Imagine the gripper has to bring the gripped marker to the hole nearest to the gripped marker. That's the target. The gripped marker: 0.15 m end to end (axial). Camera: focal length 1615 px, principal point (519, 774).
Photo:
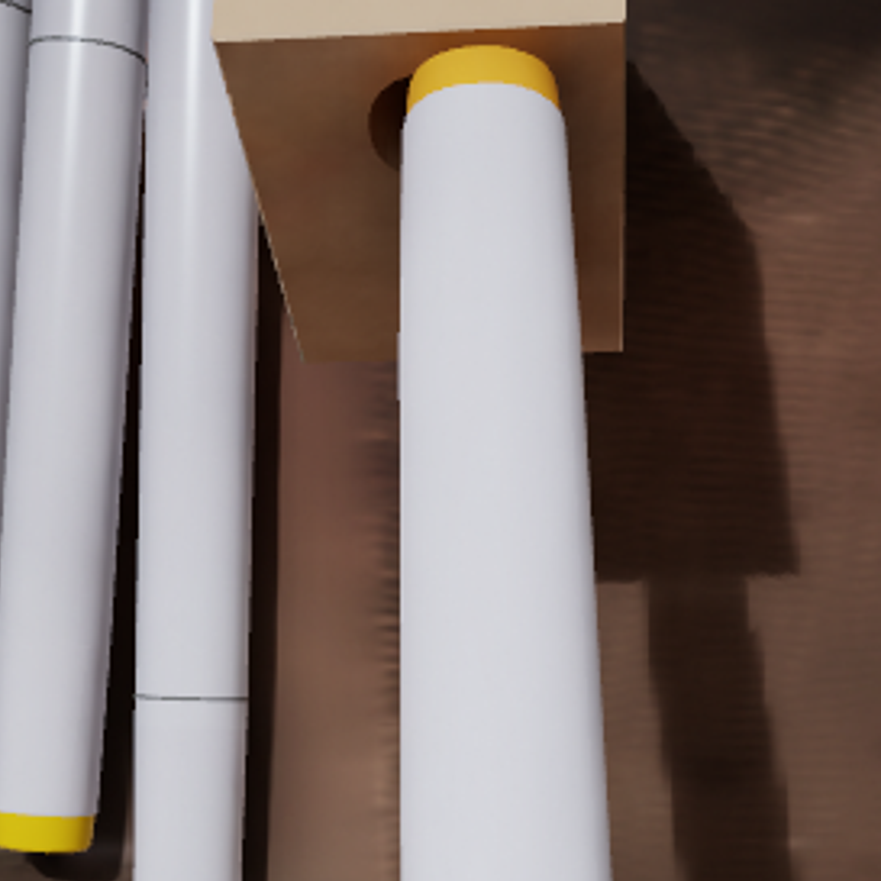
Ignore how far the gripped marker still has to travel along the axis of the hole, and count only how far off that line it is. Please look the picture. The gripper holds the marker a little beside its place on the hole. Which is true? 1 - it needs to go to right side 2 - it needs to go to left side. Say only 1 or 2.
2

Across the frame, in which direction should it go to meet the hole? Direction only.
left

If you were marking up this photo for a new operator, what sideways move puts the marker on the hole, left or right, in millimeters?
Left, 3 mm

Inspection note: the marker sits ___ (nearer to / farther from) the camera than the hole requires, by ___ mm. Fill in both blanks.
Nearer to, 5 mm

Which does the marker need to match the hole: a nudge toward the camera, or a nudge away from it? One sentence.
It needs a nudge away from the camera.

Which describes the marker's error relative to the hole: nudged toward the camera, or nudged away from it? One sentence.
It's nudged toward the camera.
